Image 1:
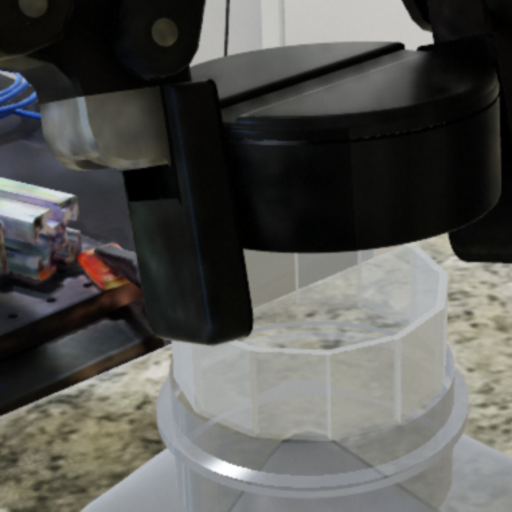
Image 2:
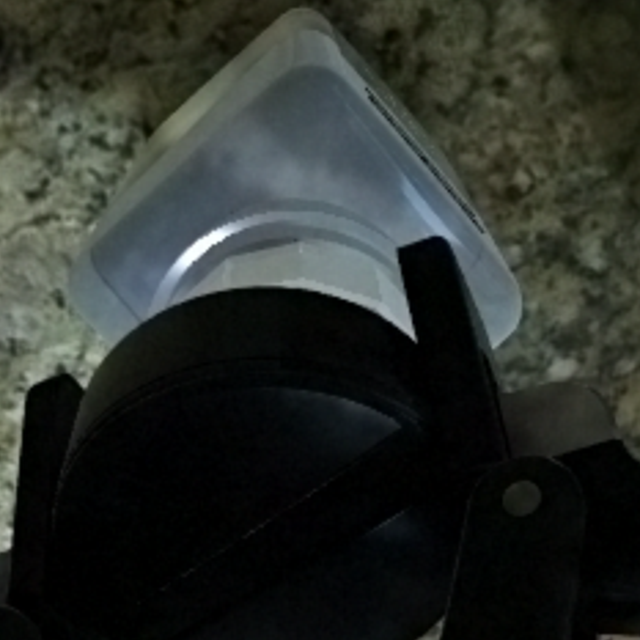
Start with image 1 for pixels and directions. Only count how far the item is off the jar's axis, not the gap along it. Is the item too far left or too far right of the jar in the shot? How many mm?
Right, 5 mm
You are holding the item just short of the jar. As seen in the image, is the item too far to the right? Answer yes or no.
Yes
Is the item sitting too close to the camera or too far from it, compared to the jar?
Too close
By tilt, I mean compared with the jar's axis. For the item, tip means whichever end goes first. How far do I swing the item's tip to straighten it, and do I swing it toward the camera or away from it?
6°, away from the camera
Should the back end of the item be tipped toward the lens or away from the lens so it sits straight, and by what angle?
Toward the lens, 6°
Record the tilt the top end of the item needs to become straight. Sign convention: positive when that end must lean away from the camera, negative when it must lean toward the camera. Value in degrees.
-6°
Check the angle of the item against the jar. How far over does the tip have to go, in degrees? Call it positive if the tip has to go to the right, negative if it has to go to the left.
-2°
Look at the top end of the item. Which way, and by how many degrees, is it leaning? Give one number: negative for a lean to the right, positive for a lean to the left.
+2°
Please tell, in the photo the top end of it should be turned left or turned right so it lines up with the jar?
right
